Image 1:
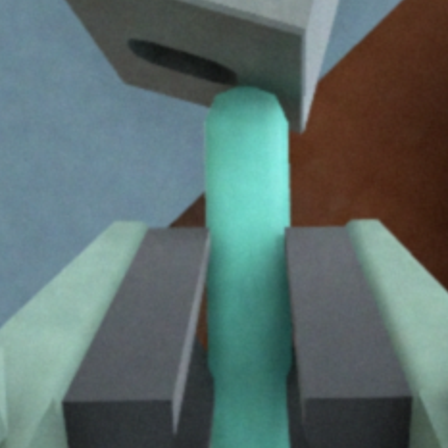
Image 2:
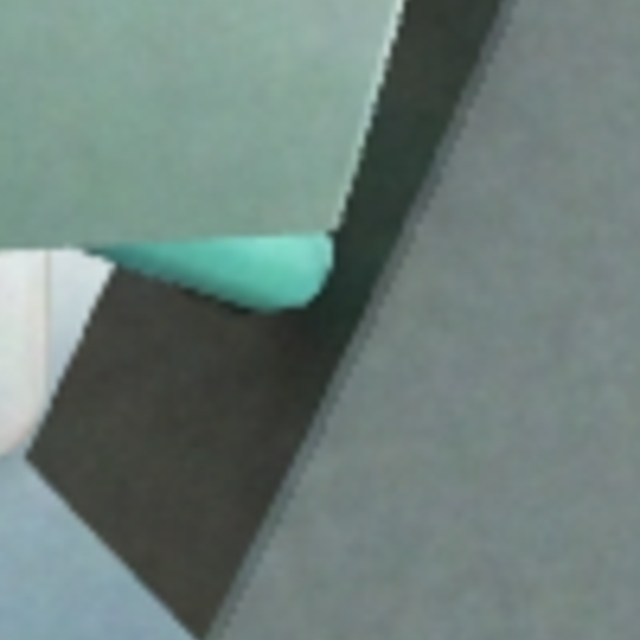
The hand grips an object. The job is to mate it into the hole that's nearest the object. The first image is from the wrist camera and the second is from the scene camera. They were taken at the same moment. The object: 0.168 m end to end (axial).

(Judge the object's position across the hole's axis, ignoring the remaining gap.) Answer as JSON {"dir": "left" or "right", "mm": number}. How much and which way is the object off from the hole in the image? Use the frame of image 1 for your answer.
{"dir": "right", "mm": 8}
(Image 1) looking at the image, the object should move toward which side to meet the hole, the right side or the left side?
the left side
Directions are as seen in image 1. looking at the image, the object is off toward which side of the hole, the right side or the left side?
the right side
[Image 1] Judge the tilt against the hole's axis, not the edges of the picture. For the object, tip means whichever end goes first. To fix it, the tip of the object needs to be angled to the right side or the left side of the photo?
It needs to be angled to the right side.
